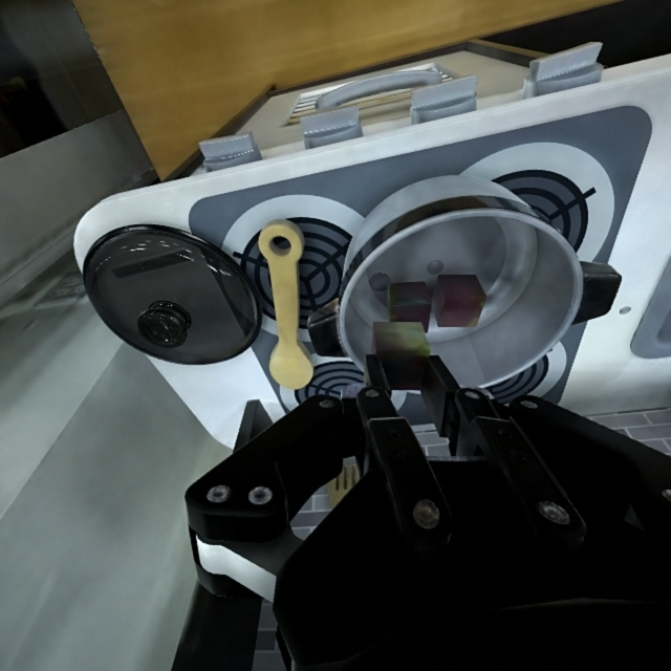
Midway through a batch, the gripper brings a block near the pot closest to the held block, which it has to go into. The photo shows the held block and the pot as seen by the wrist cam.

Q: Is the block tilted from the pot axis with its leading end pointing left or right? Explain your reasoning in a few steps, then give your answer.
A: Leading end at (395, 341)
20 mm back along its center line: (399, 364)
If it were straight, that would be at (399, 368)
The difference has a component of 1.6 px right
At about 2.03 px/mm, that's 1.6 / 2.03 = 0.8 mm
Its rear end leans asin(0.8 / 20) = 2° that way, so its leading end points left
=> Left

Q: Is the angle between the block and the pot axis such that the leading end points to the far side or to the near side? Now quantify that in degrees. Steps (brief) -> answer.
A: Leading end at (395, 341)
20 mm back along its center line: (399, 364)
If it were straight, that would be at (399, 368)
The difference has a component of 3.6 px to the near side
At about 1.37 px/mm, that's 3.6 / 1.37 = 2.6 mm
Its rear end leans asin(2.6 / 20) = 7° that way, so its leading end points to the far side
=> Far side, 7°
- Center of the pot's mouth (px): (454, 323)
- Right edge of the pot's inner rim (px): (576, 294)
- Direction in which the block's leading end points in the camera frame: [0.03, -0.57, 0.82]
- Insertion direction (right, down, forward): [0.02, -0.67, 0.74]
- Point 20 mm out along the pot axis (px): (463, 349)

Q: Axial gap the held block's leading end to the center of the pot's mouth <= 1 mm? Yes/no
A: No
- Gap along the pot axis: 5.7 mm
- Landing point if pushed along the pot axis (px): (394, 334)
